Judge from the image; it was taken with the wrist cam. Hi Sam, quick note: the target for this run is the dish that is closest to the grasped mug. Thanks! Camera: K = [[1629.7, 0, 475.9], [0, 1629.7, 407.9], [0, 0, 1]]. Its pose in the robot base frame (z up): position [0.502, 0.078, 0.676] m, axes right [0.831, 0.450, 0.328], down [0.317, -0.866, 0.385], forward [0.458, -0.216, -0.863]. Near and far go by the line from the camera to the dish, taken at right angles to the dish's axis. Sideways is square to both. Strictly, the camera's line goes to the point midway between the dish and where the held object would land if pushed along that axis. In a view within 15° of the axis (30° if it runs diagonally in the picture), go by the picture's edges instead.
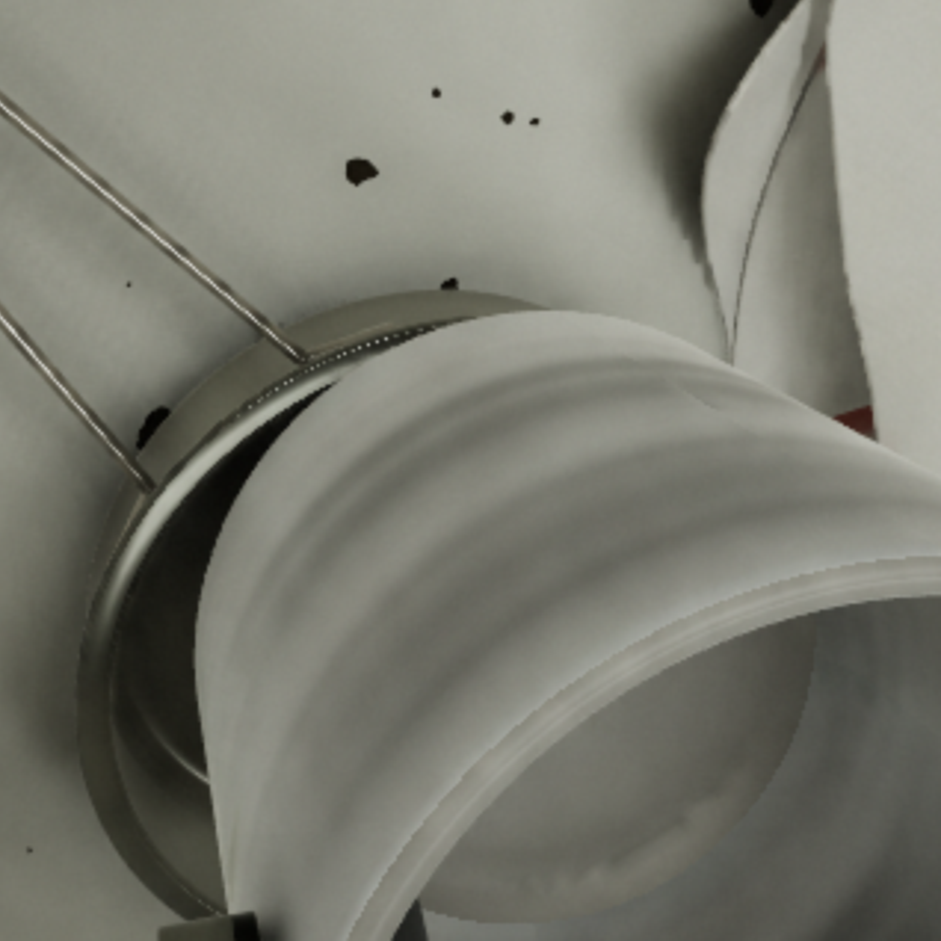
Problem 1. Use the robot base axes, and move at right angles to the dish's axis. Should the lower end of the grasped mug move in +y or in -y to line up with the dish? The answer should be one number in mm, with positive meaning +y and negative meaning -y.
-12.1
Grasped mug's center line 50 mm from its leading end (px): (660, 820)
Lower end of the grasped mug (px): (528, 634)
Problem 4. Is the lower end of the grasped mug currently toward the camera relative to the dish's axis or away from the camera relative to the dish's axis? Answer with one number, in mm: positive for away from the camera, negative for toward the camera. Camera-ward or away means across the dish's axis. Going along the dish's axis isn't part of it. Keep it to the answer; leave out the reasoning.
-7.0
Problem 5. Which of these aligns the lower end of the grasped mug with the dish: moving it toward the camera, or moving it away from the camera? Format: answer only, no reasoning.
Away
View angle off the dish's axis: 37.5°
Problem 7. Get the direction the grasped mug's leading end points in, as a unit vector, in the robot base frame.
[0.18, -0.11, -0.98]
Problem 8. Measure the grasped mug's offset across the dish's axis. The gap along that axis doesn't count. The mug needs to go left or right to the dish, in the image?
Left
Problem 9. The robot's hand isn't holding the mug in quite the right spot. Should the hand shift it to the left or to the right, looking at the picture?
It should shift it to the left.
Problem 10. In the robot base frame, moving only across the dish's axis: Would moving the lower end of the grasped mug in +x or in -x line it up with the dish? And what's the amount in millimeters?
+x, 0.3 mm
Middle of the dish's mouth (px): (459, 671)
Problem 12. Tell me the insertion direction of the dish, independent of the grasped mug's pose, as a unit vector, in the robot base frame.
[0.00, 0.00, -1.00]
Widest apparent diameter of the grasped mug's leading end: 659 px
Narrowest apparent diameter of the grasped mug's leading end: 599 px
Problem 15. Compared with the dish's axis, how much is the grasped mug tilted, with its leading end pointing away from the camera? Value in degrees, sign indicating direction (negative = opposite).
12.5
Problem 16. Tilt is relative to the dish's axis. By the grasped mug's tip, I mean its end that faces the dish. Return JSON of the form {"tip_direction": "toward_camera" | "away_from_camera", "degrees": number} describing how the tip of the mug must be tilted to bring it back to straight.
{"tip_direction": "toward_camera", "degrees": 12.5}
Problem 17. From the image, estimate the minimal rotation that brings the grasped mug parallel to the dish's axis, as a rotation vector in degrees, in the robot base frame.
[7, 11, 0]
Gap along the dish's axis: 10.8 mm
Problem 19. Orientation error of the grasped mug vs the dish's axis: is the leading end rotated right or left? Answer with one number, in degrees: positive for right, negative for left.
0.4
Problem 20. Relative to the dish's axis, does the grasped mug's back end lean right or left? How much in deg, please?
Left, 0.4°
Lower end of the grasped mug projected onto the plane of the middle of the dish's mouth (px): (499, 592)
